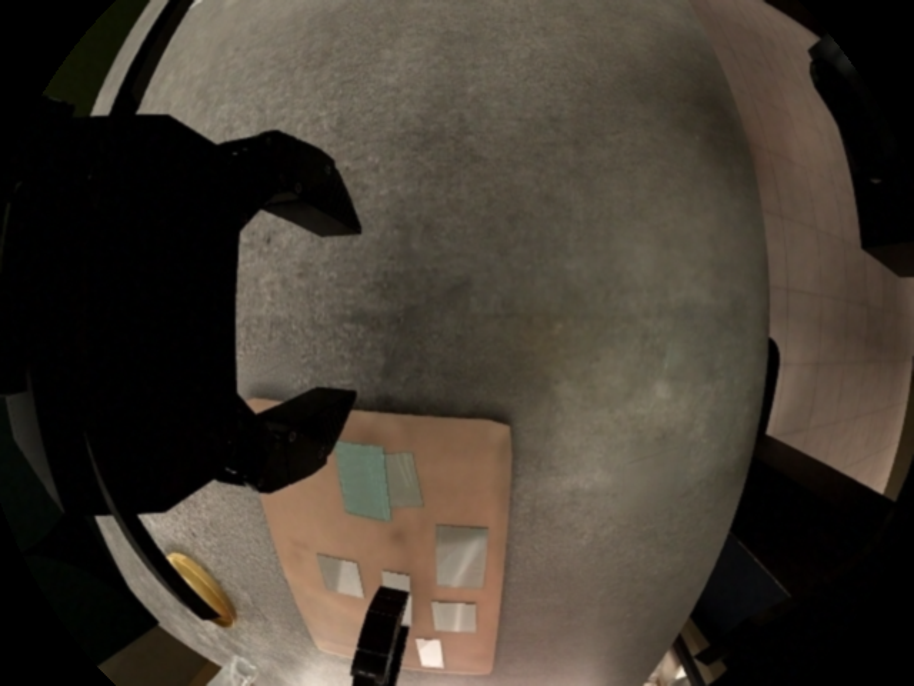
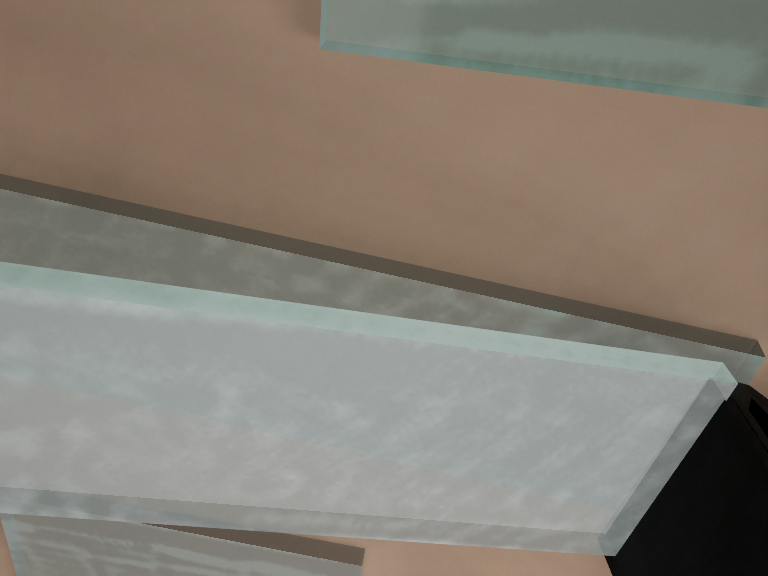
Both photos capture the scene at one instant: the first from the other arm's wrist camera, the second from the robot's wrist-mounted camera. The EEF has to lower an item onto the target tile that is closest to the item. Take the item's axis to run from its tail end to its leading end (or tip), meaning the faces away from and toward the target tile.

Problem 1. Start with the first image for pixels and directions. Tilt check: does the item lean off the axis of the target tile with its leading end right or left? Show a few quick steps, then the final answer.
Leading end at [398, 608]
10 mm back along its center line: [396, 616]
If it were straight, that would be at [395, 615]
The difference has a component of 0.9 px right
At about 1.04 px/mm, that's 0.9 / 1.04 = 0.9 mm
Its tail end leans asin(0.9 / 10) = 5° that way, so its leading end points left
Answer: left

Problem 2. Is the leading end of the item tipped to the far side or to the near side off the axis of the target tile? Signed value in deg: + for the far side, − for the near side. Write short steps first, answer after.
If it were straight, the item would be seen about 53° from end-on
It's seen about 65° from end-on
Its tail end leans 65 - 53 = 12° to the far side, so its leading end points to the near side
Answer: -12

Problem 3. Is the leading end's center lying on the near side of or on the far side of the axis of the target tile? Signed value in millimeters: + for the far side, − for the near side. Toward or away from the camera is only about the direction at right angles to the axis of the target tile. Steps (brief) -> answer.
The first image: leading end at [398, 608], target tile at [397, 600]
The second image: leading end at [300, 416], target tile at [339, 365]
Let g be the gap along the axis, d the offset away from the first image's camera, and s the offset to the right in the first image
s ≈ 3.2 mm
In the first image it looks 7.8 mm out along the axis: 0.78 g + 0.62 d = 7.8
In the second image it looks -2.4 mm across the axis (right is positive): 0.99 d + 0.17 s = -2.4
Solving: g = 12.4 mm, d = -3.0 mm
Answer: -3.0

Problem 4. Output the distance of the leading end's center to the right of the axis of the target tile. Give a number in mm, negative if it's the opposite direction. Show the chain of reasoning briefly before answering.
Leading end at [398, 608], target tile at [397, 600]
Gap along the axis ≈ 12.4 mm
Pushed straight on, it lands at [400, 599]
Its miss has a component of 3.1 px right
Scale that way ≈ 0.99 px/mm
Offset = 3.1 / 0.99 = 3.1 mm
Answer: +3.1

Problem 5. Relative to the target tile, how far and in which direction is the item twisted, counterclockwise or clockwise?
It's twisted 4° clockwise.

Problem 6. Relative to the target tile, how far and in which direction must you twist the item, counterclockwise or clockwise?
Twist it 4° counterclockwise.
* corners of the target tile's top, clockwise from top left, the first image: [381, 570], [410, 575], [411, 625], [386, 620]
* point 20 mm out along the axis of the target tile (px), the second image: [299, 510]
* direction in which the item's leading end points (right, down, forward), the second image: [-0.10, -0.58, 0.81]
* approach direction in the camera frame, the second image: [0.13, -0.57, 0.81]
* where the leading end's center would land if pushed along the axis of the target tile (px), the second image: [325, 336]
